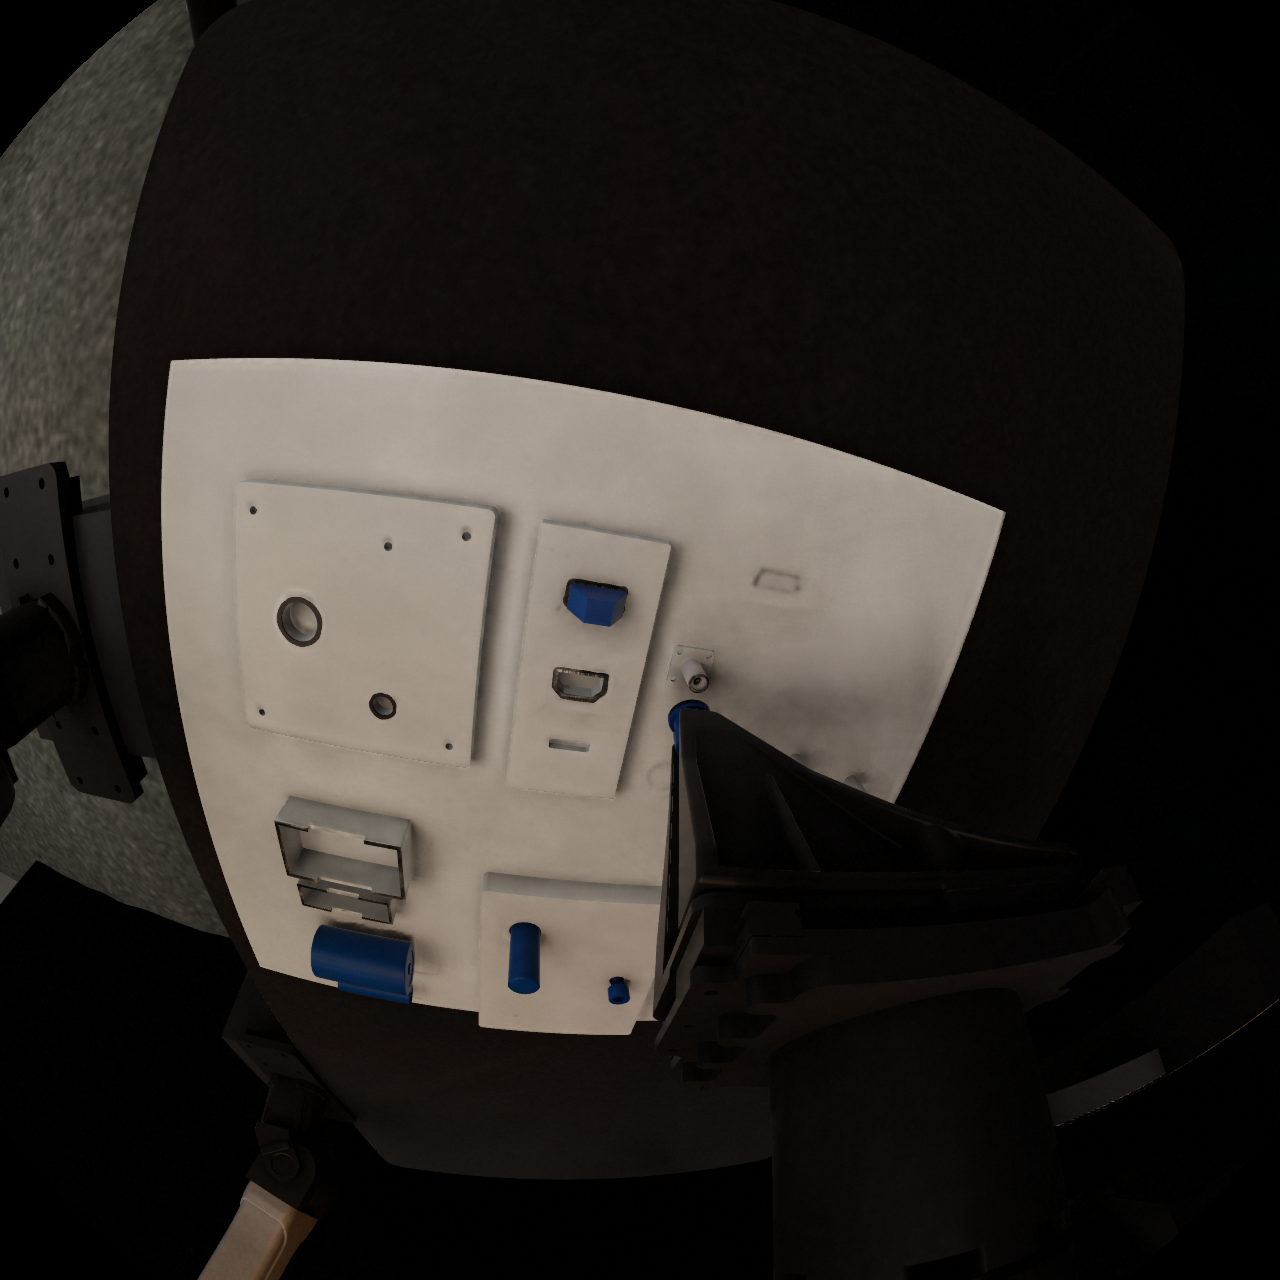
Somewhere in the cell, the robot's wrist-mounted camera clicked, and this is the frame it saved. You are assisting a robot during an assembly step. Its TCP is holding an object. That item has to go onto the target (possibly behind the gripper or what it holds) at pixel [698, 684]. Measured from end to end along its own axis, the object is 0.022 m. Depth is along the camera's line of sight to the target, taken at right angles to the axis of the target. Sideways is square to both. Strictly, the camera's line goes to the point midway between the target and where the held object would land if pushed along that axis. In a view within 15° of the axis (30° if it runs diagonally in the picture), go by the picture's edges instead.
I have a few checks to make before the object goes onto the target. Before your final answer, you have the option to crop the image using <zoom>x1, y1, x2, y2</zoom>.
<zoom>600, 640, 720, 760</zoom>
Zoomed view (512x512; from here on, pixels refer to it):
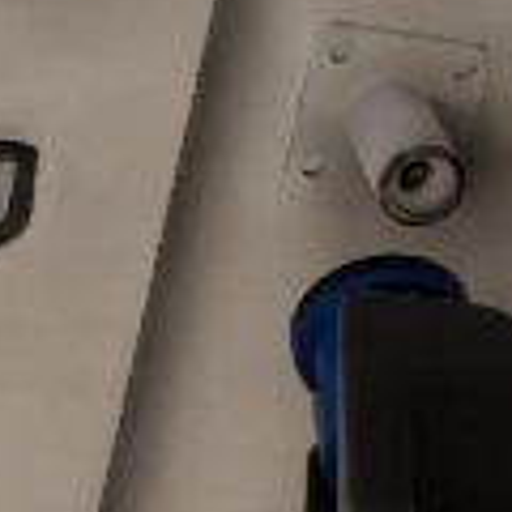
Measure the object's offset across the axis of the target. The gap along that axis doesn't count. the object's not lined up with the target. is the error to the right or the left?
to the left
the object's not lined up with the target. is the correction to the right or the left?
to the right
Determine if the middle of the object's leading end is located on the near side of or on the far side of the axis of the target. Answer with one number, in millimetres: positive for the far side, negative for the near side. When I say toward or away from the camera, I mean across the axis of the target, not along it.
-10.0
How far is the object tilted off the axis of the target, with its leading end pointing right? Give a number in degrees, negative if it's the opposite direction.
+6
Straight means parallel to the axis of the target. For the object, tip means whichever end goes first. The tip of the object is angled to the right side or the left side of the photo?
It is angled to the right side.
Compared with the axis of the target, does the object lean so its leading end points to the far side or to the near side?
near side
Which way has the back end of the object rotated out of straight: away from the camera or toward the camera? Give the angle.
Away from the camera, 9°
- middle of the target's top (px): (422, 188)
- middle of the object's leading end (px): (380, 321)
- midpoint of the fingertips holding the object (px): (412, 375)
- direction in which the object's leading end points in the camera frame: [-0.09, -0.54, 0.84]
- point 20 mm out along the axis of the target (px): (473, 292)
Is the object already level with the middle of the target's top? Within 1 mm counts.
no
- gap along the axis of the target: 34.2 mm
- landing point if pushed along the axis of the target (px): (304, 134)
